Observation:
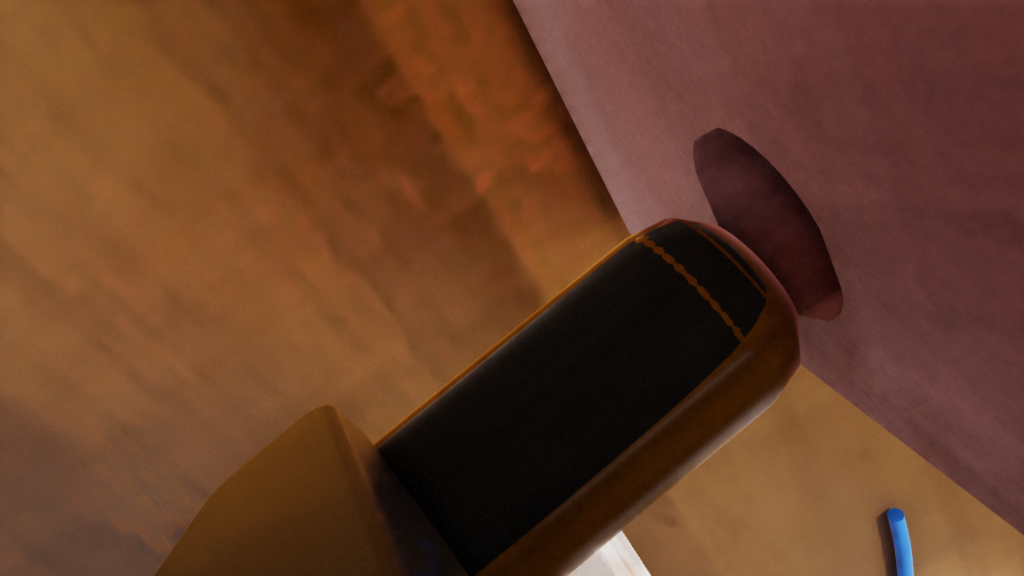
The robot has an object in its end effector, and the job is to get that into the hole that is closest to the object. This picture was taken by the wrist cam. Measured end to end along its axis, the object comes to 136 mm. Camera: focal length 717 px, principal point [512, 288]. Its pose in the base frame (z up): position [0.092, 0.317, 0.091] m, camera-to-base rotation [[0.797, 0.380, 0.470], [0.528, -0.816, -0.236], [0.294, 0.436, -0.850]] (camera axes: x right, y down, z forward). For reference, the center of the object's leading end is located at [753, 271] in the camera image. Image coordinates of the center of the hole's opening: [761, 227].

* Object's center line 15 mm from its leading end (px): [596, 399]
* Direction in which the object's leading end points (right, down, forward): [0.77, -0.63, 0.02]
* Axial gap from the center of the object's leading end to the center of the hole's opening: 3.4 mm
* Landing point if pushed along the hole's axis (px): [791, 246]
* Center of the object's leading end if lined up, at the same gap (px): [725, 250]
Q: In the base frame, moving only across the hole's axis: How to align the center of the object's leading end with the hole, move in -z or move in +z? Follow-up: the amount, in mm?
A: 3.8 mm -z
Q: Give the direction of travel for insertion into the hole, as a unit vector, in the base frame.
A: [0.48, 0.88, 0.00]
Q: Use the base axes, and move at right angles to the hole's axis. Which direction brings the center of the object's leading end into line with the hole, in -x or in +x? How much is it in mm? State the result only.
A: 0.1 mm -x
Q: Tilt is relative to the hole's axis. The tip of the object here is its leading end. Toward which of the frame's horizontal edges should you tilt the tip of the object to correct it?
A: Toward the bottom edge
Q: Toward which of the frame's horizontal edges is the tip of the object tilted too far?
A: Toward the top edge
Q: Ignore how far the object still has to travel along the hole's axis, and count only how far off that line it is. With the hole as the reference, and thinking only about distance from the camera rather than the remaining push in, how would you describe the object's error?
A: Closer to the camera than the target
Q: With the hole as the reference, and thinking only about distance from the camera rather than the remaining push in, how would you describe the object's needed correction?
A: Further from the camera
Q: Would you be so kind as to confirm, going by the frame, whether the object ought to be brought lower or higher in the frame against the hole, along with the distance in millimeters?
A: Higher, 2.5 mm
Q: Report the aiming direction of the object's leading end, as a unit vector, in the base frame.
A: [0.39, 0.92, -0.06]
